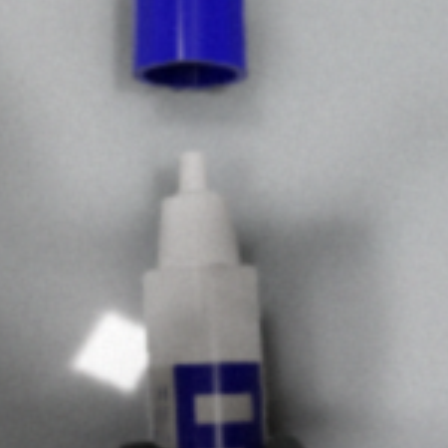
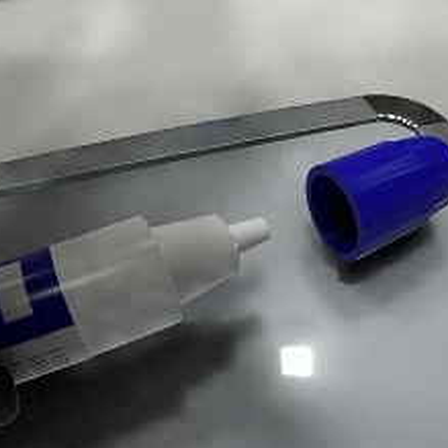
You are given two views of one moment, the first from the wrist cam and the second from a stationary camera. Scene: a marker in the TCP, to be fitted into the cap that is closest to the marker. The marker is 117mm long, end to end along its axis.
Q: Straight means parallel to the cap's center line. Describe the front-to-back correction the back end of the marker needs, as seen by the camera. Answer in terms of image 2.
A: Leaning away from the camera
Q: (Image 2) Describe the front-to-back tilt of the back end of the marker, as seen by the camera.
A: Leaning toward the camera
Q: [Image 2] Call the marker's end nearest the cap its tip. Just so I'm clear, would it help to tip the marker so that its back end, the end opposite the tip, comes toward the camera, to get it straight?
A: No
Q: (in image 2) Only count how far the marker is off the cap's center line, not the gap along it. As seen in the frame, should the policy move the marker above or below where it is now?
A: Below
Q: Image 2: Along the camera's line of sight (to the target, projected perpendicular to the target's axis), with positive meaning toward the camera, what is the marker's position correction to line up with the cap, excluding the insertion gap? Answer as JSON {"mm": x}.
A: {"mm": -2.2}
